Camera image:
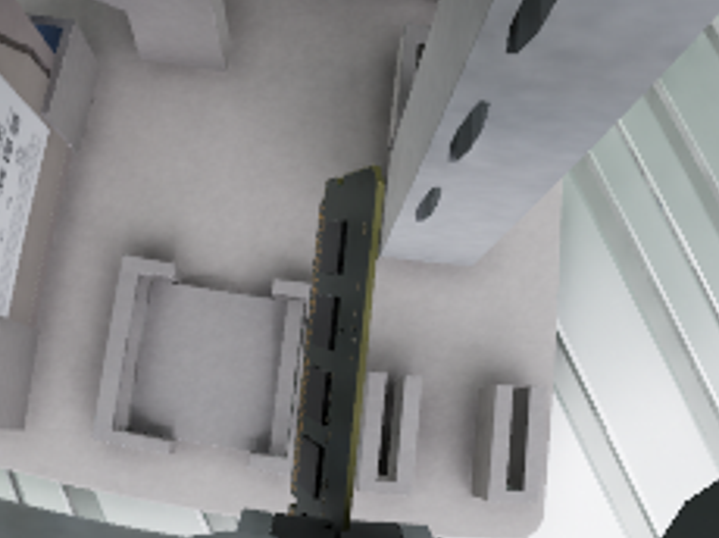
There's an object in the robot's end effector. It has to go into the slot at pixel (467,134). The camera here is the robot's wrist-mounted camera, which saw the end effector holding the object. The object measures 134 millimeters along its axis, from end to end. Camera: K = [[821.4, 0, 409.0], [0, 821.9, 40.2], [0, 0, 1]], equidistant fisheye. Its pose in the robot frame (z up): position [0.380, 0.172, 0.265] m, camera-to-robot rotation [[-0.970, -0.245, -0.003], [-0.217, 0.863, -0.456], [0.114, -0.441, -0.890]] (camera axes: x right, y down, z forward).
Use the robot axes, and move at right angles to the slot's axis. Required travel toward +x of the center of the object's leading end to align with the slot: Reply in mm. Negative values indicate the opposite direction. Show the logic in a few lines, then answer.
Move to the right ≈ 19.8 mm, along [-0.99, -0.13, 0.09]
Move away from the viewer ≈ 5.8 mm, along [-0.09, -0.01, -1.00]
x: 19.8 × -0.99 + 5.8 × -0.09 = -20.1 mm
Final answer: -20.1
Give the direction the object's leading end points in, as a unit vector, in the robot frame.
[0.14, -0.98, 0.16]
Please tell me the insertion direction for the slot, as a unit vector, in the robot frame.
[0.13, -0.99, 0.00]
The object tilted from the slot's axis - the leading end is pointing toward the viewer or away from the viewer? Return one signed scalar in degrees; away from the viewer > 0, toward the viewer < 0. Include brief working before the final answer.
If it were straight, the object would be seen about 73° from end-on
It's seen about 82° from end-on
Its tail end leans 82 - 73 = 9° away from the viewer, so its leading end points toward the viewer
Final answer: -9
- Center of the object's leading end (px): (352, 173)
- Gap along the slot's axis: 11.3 mm
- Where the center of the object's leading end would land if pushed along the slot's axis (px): (359, 113)
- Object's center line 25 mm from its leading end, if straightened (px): (335, 315)
